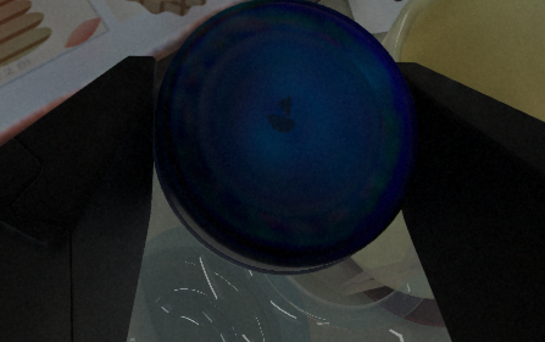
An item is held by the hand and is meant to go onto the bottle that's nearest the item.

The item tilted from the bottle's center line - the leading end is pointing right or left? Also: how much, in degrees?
Right, 7 deg
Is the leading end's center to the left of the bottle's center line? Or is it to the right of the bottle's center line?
Left
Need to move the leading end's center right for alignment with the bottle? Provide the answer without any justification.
Yes
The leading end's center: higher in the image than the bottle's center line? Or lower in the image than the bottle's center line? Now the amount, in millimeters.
0 mm
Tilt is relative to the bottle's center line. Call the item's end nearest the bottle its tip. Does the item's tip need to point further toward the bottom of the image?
Yes
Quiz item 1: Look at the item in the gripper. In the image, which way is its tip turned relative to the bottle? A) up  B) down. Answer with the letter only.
A
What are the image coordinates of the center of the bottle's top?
(369, 182)
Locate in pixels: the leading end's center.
(272, 143)
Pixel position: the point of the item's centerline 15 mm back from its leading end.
(288, 119)
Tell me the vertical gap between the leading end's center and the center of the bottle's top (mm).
14 mm
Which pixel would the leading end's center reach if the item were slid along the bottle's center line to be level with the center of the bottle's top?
(249, 176)
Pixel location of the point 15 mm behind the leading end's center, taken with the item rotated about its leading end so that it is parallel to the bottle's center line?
(302, 99)
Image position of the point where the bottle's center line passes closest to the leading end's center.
(404, 151)
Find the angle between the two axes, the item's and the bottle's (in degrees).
12 deg
